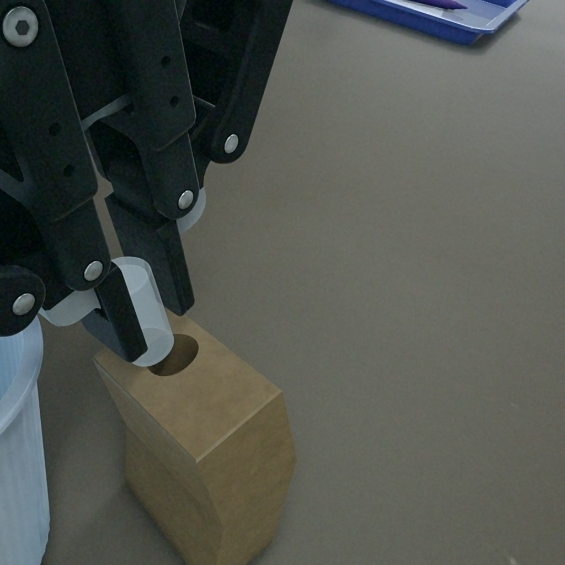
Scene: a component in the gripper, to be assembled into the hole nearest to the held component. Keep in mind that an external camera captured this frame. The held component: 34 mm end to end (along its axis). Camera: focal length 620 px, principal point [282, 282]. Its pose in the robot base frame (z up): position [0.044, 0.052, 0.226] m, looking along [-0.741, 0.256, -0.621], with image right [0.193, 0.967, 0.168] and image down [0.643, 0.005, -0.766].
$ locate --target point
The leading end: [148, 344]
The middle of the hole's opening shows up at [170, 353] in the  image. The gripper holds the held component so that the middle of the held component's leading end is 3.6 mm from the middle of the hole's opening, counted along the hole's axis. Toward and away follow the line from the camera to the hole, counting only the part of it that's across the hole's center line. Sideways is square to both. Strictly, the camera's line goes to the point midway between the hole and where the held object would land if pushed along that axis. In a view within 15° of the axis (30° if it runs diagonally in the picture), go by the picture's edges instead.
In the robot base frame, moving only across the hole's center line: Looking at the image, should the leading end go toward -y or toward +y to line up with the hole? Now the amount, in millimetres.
5.8 mm +y
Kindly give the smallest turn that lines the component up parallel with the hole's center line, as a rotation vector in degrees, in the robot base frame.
[4, -9, -3]
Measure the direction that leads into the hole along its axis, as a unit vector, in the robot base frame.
[0.00, 0.30, -0.95]
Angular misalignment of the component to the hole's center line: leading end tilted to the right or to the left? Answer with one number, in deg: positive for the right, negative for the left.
-2
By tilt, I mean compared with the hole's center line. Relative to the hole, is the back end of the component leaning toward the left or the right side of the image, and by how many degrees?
Toward the right side, 2 degrees
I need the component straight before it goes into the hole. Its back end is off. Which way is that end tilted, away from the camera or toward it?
Toward the camera.
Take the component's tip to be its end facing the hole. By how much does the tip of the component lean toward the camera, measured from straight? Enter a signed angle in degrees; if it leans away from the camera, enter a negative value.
-10°
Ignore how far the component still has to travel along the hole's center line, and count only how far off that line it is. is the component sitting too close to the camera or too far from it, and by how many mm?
too far from the camera, 3.8 mm
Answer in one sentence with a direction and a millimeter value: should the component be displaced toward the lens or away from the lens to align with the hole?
It should be displaced 3.8 mm toward the lens.
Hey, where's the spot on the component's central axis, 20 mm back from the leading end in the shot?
[135, 306]
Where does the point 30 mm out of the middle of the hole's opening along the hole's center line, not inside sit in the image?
[144, 284]
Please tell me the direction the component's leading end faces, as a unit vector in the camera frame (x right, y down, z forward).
[0.03, 0.63, 0.77]
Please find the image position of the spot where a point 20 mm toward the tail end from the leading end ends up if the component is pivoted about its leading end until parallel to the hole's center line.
[130, 299]
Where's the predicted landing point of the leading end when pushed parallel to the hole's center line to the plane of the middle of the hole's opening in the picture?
[151, 352]
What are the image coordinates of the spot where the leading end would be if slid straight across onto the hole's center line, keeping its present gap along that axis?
[167, 346]
